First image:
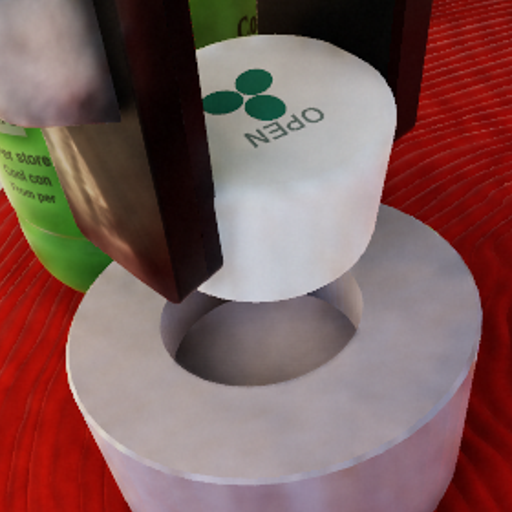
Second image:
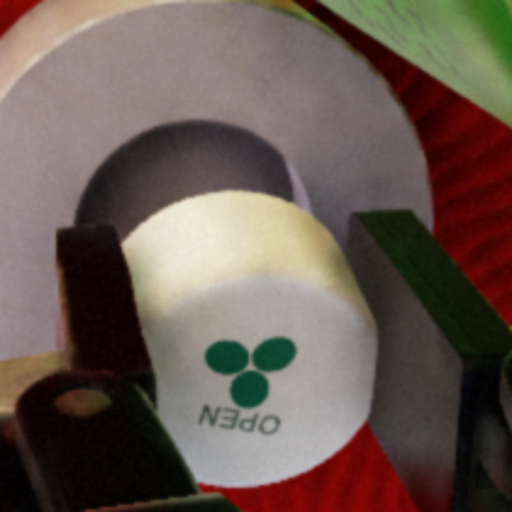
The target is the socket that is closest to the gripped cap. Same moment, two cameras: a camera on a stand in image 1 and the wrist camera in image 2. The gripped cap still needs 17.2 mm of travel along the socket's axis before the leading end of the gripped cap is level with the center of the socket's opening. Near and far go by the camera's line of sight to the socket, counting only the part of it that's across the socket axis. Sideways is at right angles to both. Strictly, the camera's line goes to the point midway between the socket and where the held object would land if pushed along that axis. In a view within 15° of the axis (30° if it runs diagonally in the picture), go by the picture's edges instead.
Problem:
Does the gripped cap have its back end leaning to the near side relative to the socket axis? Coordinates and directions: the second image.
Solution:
No
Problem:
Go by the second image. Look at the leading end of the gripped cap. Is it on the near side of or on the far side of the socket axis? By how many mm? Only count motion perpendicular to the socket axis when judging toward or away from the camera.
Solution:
Far side, 2.2 mm
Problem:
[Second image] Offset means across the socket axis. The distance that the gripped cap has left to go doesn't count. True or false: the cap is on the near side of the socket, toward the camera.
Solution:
False
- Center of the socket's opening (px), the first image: (257, 309)
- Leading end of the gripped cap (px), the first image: (257, 220)
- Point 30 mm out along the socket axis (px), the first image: (229, 130)
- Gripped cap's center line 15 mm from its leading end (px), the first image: (260, 122)
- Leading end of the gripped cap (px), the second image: (221, 298)
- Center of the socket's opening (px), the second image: (192, 236)
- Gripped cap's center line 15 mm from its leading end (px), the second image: (246, 370)
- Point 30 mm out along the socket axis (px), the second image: (235, 323)
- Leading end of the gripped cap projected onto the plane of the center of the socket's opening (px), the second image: (198, 250)
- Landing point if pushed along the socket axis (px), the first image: (270, 313)
